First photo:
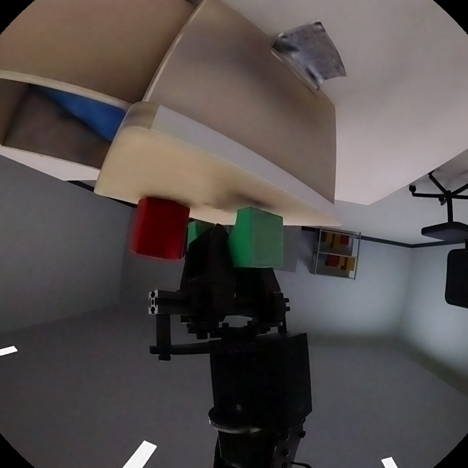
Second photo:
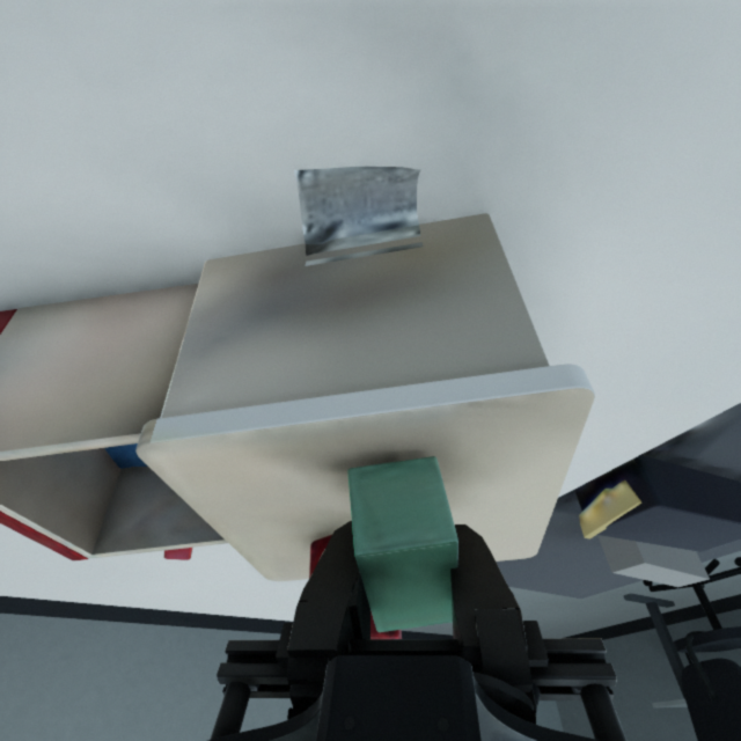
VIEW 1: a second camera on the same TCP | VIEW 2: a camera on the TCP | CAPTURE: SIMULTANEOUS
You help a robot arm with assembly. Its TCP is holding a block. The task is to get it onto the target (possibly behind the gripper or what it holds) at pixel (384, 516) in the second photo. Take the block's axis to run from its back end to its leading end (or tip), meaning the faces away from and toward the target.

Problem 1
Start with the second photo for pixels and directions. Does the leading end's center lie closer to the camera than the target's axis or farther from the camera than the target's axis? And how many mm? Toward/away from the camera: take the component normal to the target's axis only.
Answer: Closer, 28 mm
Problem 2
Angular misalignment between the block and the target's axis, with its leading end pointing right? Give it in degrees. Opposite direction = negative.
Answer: -3
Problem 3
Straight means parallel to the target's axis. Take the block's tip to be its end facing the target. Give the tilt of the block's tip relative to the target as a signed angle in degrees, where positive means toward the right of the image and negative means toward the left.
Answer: -3°
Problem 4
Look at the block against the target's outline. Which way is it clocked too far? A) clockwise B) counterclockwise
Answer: A
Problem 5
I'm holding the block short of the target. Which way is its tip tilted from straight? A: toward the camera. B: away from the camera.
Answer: B
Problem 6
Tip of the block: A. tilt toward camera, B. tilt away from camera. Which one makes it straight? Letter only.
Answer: A
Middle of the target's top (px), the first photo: [202, 205]
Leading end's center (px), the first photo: [231, 219]
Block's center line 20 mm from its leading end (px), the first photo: [231, 250]
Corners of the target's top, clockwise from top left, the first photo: [124, 116], [345, 227], [219, 224], [92, 193]
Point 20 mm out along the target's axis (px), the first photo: [197, 232]
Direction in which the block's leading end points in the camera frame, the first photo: [0.02, -0.99, 0.15]
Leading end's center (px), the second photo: [398, 509]
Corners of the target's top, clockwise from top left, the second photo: [119, 443], [611, 384], [535, 558], [269, 583]
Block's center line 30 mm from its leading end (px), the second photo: [411, 592]
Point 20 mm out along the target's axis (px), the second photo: [388, 564]
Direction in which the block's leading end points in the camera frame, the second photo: [-0.09, -0.65, 0.76]
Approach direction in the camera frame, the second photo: [-0.05, -0.76, 0.65]
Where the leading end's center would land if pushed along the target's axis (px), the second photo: [396, 486]
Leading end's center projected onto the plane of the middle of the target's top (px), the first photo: [234, 205]
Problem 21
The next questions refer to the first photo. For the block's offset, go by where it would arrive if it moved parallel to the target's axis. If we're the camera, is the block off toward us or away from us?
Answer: toward us
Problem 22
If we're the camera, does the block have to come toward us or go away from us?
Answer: away from us
